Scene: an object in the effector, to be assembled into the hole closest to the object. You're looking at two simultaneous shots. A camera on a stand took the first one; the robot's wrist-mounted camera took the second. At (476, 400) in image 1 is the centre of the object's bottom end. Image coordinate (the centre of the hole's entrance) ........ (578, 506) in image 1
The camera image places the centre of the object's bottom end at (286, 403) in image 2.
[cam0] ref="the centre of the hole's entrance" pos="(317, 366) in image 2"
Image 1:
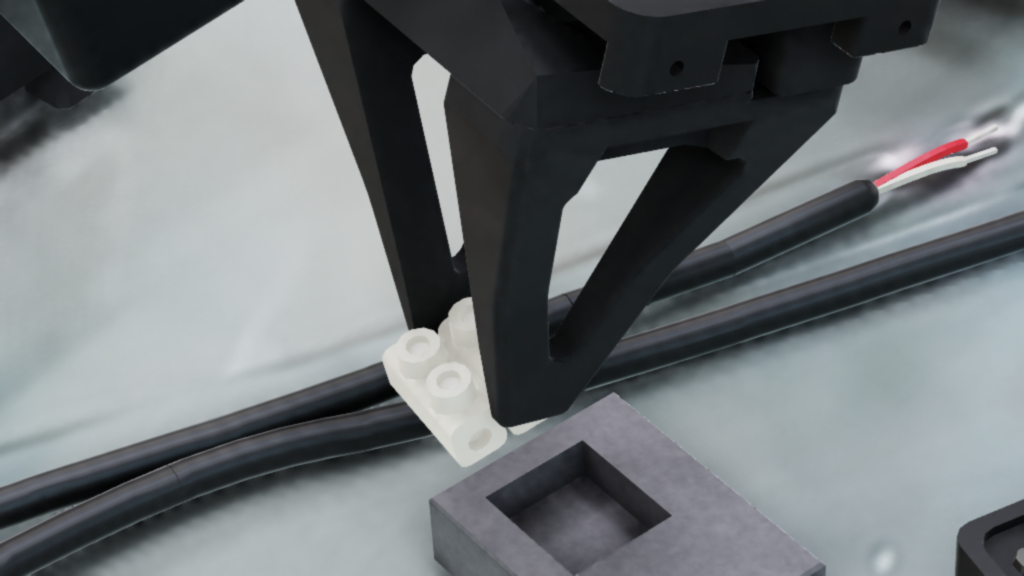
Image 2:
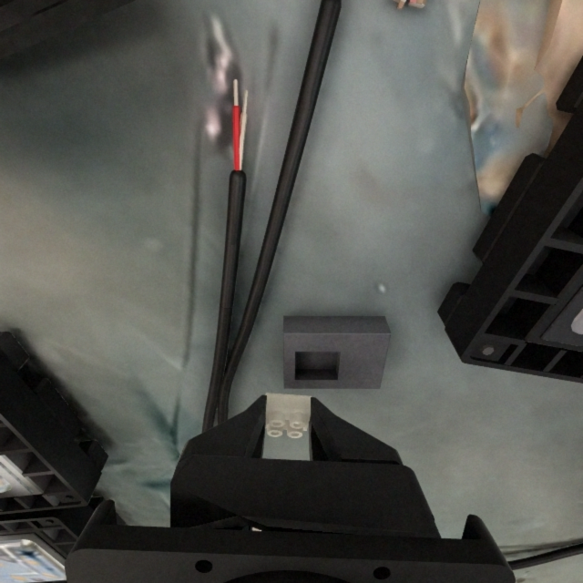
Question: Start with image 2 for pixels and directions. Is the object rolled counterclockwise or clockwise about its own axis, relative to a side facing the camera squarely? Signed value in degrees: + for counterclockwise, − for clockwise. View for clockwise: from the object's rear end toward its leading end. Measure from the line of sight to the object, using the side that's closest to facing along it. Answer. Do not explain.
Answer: -6
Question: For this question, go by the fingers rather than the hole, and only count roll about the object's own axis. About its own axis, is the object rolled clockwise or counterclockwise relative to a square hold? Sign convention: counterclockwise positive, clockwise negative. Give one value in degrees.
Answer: -4
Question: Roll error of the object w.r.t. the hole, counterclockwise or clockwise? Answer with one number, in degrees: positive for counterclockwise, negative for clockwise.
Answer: -7
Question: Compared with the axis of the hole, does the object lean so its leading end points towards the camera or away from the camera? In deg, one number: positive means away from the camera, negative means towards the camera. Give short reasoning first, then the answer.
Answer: Leading end at (286, 403)
10 mm back along its center line: (286, 420)
If it were straight, that would be at (286, 418)
The difference has a component of 2.2 px away from the camera
At about 1.25 px/mm, that's 2.2 / 1.25 = 1.8 mm
Its rear end leans asin(1.8 / 10) = 10° that way, so its leading end points towards the camera
So: -10
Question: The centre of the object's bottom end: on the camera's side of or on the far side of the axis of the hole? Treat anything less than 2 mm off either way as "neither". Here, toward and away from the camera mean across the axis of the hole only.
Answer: Far side
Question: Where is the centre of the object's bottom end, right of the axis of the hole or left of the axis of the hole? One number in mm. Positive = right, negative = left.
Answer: -17.3
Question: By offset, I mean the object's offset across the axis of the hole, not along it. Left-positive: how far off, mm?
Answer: 17.3 mm
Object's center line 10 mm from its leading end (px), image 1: (464, 363)
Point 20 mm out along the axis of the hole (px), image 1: (574, 424)
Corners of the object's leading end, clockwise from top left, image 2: (265, 391), (311, 394), (305, 413), (263, 410)
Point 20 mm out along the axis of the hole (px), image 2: (319, 394)
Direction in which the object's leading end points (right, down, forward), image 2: [0.01, -0.69, 0.73]
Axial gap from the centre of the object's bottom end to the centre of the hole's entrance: 18.8 mm
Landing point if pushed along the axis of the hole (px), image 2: (287, 376)
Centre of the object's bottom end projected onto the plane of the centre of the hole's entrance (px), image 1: (482, 476)
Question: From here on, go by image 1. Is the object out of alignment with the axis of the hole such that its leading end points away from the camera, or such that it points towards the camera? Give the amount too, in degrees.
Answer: Away, 6 degrees
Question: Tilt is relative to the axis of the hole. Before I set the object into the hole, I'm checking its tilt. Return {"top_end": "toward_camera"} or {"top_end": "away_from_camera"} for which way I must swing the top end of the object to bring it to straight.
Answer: {"top_end": "away_from_camera"}
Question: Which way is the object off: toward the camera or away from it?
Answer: Away from the camera, 8.8 mm.
